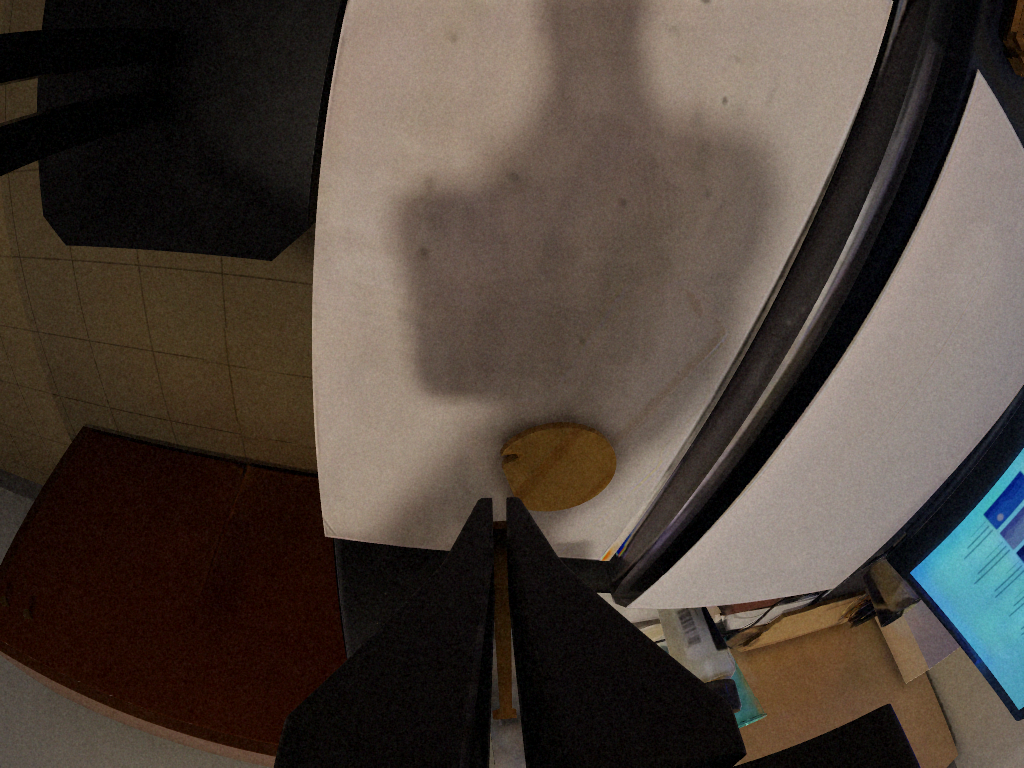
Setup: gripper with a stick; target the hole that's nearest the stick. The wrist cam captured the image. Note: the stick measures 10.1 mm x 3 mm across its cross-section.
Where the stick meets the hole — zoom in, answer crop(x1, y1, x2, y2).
crop(450, 668, 550, 768)
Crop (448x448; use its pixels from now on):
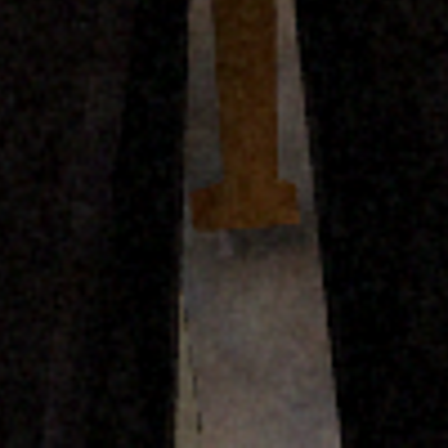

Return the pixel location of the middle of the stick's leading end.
(245, 214)

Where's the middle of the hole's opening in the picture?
(286, 218)

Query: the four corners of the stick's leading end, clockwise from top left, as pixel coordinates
(190, 205), (297, 196), (300, 223), (193, 232)

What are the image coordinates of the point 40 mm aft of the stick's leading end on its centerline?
(236, 19)

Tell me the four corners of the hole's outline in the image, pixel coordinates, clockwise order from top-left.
(214, 199), (349, 181), (359, 236), (221, 255)

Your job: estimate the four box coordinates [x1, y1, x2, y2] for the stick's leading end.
[190, 196, 300, 232]

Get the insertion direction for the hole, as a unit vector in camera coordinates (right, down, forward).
[0.08, 0.79, 0.61]

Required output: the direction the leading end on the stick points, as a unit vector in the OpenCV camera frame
[0.01, 0.91, 0.41]

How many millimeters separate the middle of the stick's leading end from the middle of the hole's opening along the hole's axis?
Unclear from nearly end-on: probably 0 to 15 mm. A side view would help.

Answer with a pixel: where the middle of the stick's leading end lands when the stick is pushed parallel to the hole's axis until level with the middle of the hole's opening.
(248, 220)

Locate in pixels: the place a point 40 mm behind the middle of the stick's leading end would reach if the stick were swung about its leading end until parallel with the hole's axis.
(198, 123)

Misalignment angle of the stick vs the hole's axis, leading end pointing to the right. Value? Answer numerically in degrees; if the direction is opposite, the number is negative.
-4

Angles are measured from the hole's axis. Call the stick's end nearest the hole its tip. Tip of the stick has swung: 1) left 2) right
1

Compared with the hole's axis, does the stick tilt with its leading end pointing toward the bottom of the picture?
yes

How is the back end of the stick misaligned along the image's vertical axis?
Tilted up
